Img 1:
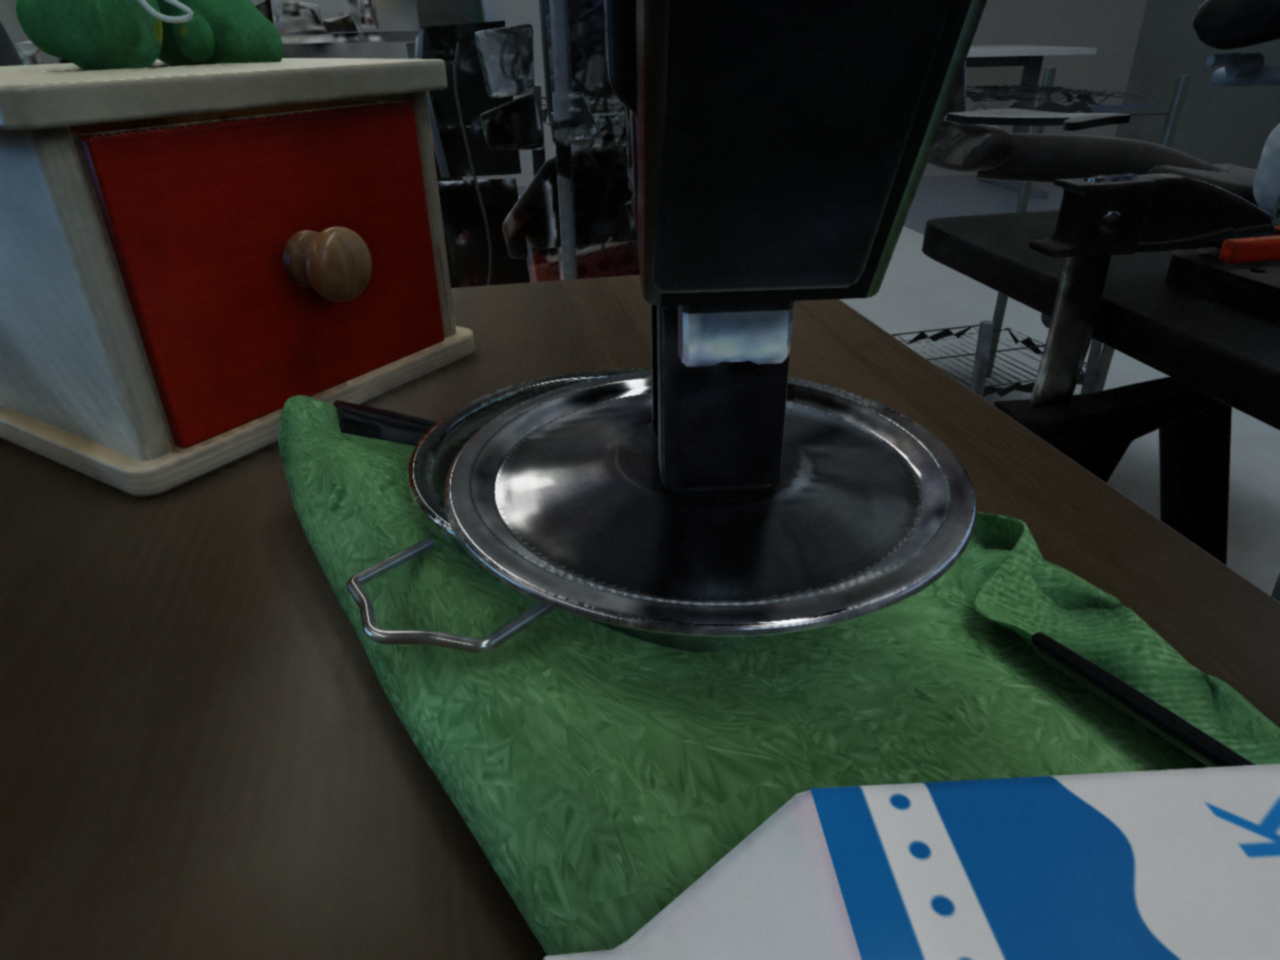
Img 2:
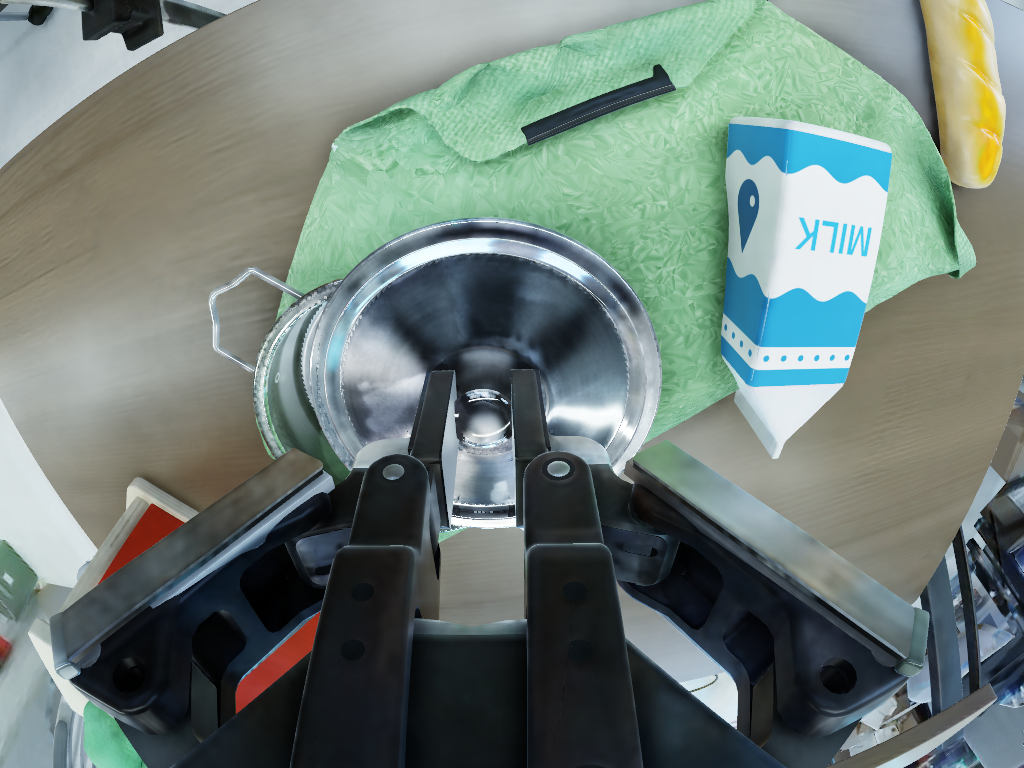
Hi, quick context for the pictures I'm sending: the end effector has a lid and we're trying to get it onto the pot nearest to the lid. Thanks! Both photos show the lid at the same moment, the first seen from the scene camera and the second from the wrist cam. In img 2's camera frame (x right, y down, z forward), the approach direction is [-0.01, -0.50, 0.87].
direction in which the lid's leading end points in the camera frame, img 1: [0.01, 0.87, 0.49]
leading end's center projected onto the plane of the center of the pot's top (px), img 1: (704, 504)
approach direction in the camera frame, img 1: [0.02, 0.88, 0.48]
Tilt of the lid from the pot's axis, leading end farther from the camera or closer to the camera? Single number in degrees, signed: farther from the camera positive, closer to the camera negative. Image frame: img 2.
1
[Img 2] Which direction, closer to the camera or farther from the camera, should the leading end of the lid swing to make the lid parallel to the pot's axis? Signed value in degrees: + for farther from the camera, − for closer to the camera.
-1
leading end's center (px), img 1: (704, 475)
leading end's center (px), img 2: (484, 396)
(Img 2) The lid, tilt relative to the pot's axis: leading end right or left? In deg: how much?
left, 1°
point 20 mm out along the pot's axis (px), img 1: (625, 361)
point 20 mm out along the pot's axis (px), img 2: (383, 467)
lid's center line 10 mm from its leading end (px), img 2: (483, 416)
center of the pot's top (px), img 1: (627, 444)
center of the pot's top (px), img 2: (396, 426)
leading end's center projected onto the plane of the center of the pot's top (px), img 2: (485, 385)
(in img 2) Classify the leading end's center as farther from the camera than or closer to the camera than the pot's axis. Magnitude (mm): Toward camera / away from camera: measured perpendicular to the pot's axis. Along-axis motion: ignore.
closer, 21 mm
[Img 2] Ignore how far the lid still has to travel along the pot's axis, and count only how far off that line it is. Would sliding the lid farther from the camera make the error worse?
No
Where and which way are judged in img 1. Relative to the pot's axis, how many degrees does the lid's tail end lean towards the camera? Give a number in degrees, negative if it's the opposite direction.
1
